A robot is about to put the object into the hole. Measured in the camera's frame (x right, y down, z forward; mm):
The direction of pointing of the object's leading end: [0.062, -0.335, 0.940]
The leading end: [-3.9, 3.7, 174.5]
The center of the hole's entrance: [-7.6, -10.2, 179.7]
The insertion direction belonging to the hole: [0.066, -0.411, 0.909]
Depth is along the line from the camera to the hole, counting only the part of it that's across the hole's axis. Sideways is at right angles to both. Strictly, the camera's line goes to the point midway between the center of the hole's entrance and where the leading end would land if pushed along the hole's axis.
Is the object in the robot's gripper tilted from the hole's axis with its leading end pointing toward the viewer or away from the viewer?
away
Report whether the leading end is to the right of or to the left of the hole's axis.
right
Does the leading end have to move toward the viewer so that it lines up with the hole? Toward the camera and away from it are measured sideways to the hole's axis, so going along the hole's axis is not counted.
yes
